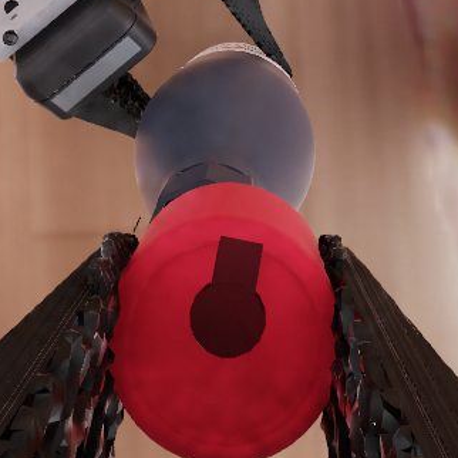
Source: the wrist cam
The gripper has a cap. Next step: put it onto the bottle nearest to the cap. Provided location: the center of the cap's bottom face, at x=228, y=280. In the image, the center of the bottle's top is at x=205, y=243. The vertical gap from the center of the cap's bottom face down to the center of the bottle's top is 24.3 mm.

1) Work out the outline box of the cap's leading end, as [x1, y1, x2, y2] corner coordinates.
[132, 181, 325, 382]

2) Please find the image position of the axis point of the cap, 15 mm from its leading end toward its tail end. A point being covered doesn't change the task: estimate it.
x=224, y=327

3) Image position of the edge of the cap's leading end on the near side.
x=244, y=182

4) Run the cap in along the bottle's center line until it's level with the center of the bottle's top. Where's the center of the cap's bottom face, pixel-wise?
x=234, y=225

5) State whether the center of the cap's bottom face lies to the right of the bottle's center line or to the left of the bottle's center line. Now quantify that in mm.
Right, 5 mm

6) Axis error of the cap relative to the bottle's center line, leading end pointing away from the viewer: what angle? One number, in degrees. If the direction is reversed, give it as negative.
2

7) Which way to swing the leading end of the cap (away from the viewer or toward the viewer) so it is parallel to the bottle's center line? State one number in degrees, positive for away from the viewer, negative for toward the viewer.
-2

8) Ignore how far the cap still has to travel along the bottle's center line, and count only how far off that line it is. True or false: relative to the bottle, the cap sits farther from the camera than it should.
False
